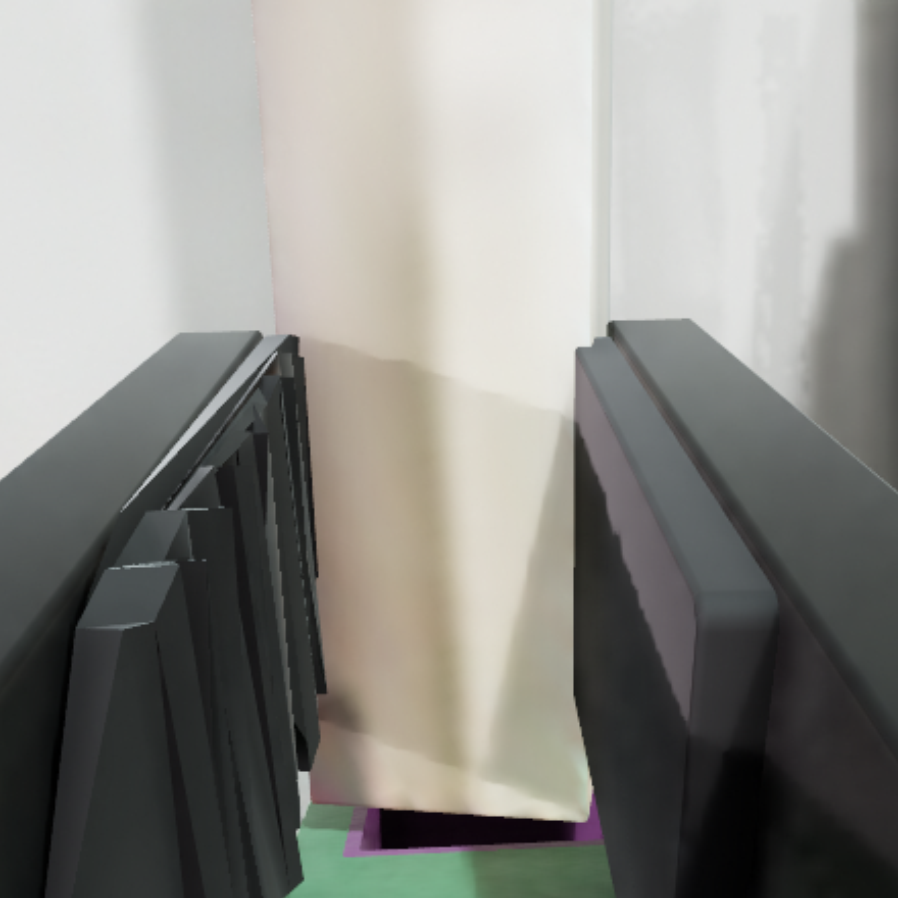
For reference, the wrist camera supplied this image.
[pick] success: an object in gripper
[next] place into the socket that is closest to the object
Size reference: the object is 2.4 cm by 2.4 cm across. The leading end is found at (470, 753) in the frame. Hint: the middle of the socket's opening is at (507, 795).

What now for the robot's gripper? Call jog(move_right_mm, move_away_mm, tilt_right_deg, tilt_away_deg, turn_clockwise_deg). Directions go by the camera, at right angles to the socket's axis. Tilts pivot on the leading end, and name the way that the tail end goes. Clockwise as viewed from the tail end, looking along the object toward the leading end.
jog(3.3, 0.8, -1, 10, -13)
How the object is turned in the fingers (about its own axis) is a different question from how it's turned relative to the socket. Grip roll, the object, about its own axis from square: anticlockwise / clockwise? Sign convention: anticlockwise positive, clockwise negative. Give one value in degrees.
-11
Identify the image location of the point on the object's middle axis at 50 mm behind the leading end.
(455, 194)
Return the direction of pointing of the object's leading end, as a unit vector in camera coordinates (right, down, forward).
[0.03, 0.96, 0.28]
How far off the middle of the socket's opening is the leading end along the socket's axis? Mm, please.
4.5 mm
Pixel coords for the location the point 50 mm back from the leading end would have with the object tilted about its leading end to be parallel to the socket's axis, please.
(449, 211)
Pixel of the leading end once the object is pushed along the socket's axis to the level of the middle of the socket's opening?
(472, 799)
